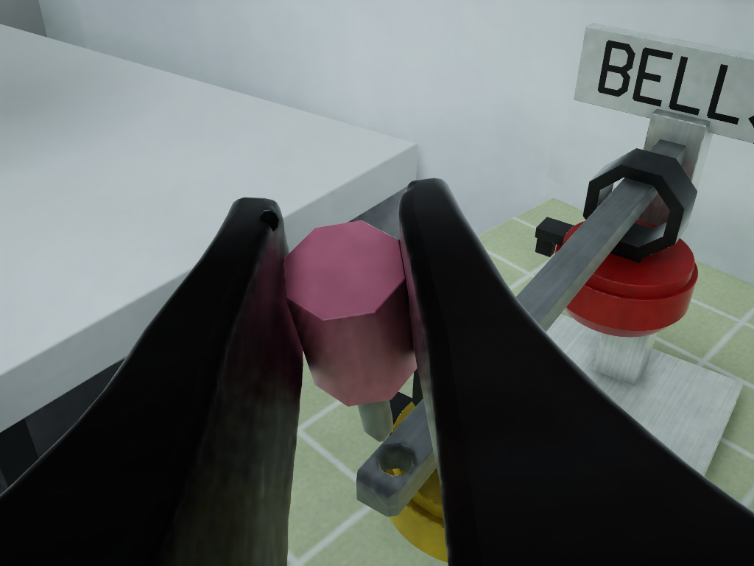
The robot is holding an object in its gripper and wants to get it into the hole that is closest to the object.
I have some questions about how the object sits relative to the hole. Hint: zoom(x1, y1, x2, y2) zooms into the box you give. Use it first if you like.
zoom(200, 226, 540, 566)
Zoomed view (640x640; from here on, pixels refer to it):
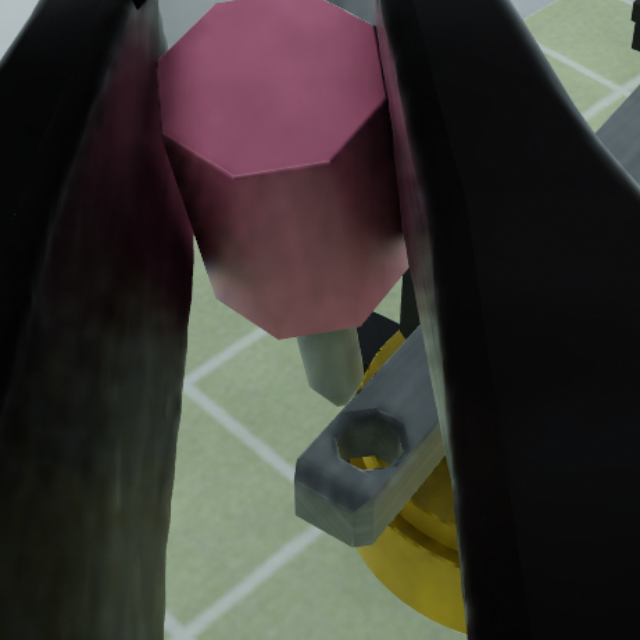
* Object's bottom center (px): (341, 396)
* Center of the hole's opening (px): (369, 439)
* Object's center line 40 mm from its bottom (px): (285, 147)
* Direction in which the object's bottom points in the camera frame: [0.10, 0.60, 0.80]
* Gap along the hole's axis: 10.4 mm
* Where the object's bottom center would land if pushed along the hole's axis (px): (339, 472)
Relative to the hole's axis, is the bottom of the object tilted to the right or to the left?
Right
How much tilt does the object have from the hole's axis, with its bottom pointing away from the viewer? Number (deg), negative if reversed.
18
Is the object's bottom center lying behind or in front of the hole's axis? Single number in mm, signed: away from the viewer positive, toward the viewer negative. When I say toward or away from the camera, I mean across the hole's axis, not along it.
-4.3
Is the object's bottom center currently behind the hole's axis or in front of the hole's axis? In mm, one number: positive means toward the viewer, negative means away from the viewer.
4.3
